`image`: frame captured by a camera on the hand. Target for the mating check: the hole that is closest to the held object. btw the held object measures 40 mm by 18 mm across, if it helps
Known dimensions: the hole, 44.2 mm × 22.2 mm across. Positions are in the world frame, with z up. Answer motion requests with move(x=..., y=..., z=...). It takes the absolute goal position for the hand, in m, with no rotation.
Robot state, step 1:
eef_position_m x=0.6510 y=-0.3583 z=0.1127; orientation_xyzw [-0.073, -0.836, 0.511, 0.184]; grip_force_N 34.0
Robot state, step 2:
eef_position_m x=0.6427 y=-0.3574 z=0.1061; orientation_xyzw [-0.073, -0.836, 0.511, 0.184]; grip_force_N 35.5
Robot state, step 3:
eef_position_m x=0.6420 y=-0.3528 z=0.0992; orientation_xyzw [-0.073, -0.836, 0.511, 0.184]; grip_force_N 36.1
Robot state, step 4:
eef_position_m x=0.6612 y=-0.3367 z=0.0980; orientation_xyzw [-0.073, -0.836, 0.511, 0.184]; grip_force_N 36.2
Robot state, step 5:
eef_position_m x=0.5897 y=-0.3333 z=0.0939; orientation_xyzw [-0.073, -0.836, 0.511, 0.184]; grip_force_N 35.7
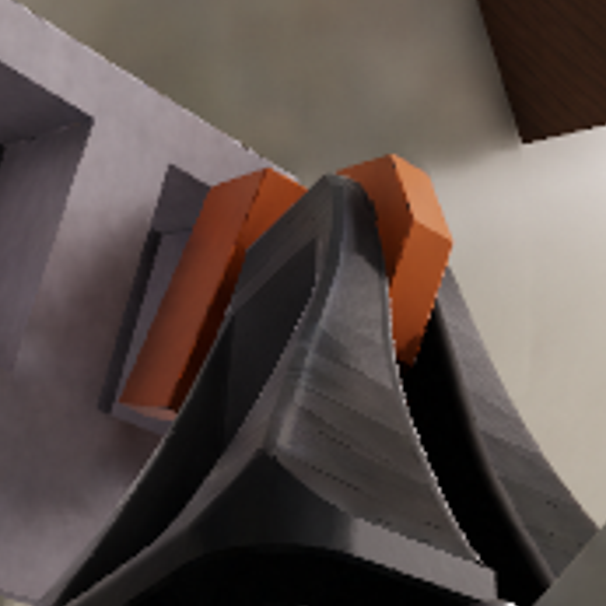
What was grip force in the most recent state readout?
35.7 N

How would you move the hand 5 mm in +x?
move(x=0.5947, y=-0.3333, z=0.0939)

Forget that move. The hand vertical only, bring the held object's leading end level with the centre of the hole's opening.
move(x=0.5897, y=-0.3333, z=0.0891)

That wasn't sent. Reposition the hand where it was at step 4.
move(x=0.6612, y=-0.3367, z=0.0980)
